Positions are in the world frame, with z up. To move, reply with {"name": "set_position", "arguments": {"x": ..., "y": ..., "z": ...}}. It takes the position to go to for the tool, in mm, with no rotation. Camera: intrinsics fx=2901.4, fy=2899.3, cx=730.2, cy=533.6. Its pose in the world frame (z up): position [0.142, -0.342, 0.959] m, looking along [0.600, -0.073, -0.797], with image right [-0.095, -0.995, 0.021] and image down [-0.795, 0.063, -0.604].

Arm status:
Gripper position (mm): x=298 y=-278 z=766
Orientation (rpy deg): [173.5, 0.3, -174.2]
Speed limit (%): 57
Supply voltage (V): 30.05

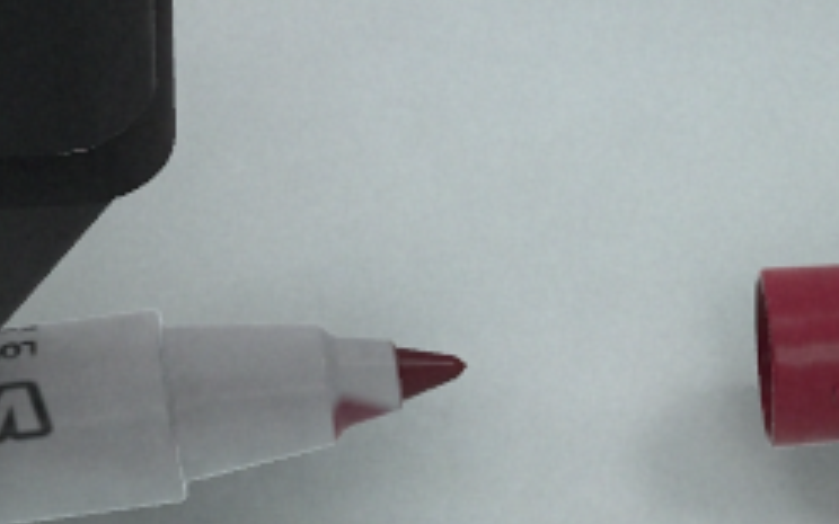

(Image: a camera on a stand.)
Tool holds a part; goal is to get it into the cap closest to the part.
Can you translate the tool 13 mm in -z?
{"name": "set_position", "arguments": {"x": 298, "y": -278, "z": 753}}
